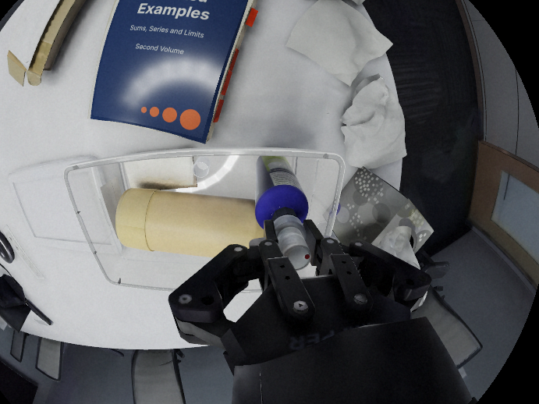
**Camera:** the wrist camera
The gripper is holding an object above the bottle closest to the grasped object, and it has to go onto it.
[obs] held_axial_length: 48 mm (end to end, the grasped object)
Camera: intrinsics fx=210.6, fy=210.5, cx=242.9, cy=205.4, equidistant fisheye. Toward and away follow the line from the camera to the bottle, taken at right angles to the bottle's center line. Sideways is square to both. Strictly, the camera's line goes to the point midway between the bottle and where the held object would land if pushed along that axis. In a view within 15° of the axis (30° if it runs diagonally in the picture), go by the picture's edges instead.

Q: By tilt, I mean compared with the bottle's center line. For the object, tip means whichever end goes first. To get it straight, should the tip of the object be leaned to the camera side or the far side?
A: Lean it 14° to the camera side.

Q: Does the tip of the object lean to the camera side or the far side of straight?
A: It leans to the far side, by 14°.

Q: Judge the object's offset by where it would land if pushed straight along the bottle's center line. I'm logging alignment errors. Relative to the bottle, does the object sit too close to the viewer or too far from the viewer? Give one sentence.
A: It sits too far from the viewer.

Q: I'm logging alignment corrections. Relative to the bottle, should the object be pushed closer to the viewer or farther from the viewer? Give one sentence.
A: It should be pushed closer to the viewer.

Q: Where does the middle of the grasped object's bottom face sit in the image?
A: (286, 230)

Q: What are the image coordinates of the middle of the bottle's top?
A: (286, 225)

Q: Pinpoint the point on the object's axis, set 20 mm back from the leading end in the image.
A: (291, 240)

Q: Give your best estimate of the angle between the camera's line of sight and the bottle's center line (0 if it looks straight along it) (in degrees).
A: 36

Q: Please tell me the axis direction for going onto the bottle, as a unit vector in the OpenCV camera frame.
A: [-0.03, -0.48, 0.88]

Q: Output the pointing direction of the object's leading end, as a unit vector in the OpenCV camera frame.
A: [0.02, -0.25, 0.97]

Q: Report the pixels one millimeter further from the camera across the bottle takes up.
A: 1.0

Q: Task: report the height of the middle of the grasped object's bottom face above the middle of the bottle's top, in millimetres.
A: 5

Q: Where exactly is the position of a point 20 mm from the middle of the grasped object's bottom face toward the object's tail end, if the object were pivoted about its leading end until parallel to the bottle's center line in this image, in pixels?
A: (292, 245)

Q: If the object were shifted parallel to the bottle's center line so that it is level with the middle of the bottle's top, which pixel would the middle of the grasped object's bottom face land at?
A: (285, 227)

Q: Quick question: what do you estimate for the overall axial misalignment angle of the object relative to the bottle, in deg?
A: 14

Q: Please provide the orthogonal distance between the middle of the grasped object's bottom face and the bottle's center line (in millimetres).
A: 3
